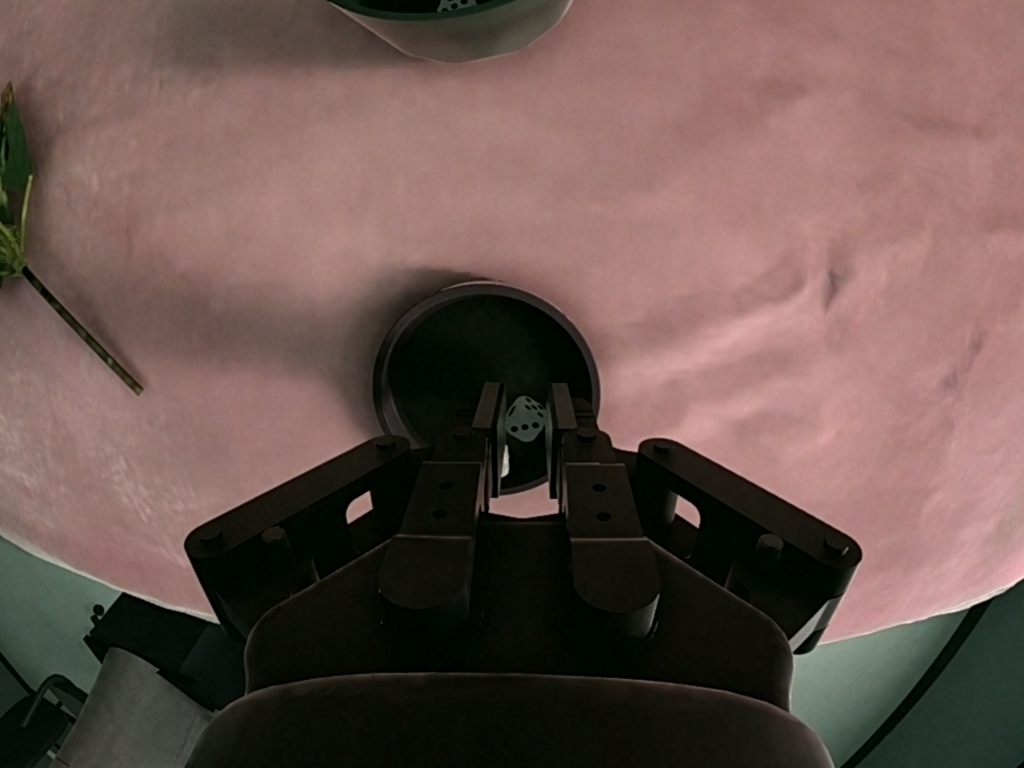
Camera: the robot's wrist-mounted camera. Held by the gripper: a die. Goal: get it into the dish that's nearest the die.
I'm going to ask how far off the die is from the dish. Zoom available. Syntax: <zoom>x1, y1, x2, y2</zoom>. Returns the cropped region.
<zoom>300, 160, 790, 650</zoom>
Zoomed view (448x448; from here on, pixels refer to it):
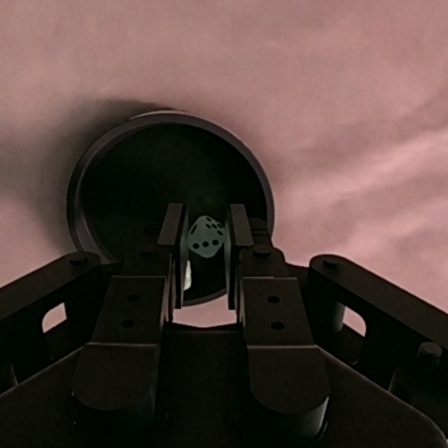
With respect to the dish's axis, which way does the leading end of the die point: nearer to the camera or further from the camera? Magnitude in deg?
5° nearer
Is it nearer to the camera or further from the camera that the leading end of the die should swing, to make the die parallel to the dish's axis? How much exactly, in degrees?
5° further
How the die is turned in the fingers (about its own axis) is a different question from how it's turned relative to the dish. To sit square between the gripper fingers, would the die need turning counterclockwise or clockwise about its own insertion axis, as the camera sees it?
Counterclockwise
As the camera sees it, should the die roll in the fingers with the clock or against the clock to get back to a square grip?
against the clock
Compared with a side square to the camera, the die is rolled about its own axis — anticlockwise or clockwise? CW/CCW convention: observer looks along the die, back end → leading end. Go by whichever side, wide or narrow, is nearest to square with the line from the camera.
Clockwise
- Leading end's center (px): (206, 229)
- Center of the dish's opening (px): (168, 219)
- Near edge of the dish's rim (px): (180, 123)
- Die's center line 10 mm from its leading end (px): (205, 243)
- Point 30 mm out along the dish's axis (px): (159, 256)
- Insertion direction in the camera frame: [0.05, -0.37, 0.93]
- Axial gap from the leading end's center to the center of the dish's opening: 0.60 cm
